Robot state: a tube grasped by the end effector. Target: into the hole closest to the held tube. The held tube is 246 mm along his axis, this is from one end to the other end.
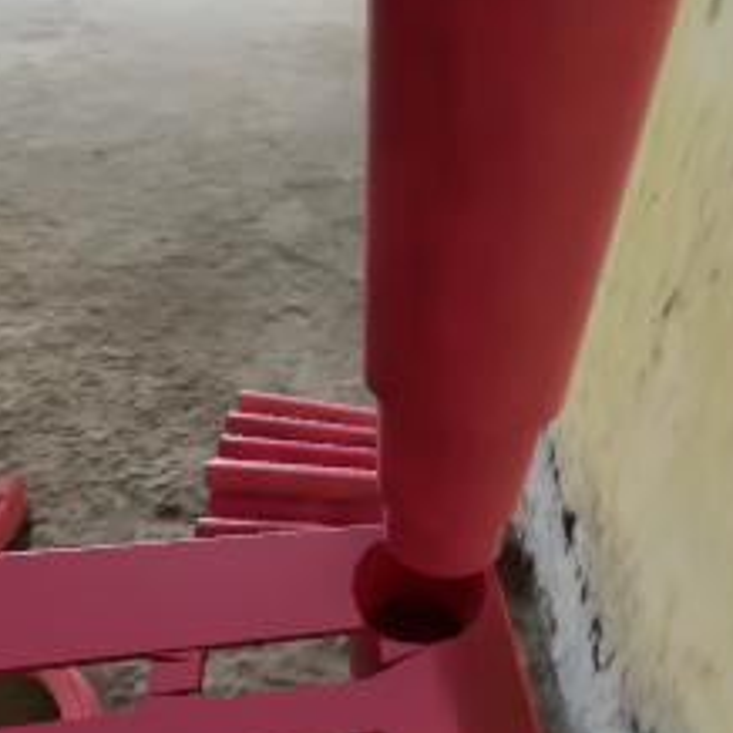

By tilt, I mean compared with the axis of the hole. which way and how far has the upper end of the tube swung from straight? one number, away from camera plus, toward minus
+13°

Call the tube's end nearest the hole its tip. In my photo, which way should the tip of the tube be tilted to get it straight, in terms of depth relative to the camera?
Away from the camera

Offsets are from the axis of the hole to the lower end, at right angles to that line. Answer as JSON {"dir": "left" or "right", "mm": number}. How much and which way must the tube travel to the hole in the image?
{"dir": "left", "mm": 2.4}

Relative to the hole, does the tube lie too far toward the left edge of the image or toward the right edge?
It lies too far toward the right edge.

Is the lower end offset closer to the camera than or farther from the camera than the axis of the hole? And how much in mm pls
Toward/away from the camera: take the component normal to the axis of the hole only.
farther, 4.5 mm
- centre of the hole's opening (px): [420, 584]
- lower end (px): [442, 536]
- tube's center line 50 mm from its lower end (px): [505, 109]
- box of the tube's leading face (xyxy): [383, 501, 500, 577]
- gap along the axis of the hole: 7.2 mm
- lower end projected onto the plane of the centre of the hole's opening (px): [438, 563]
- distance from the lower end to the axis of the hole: 5.1 mm
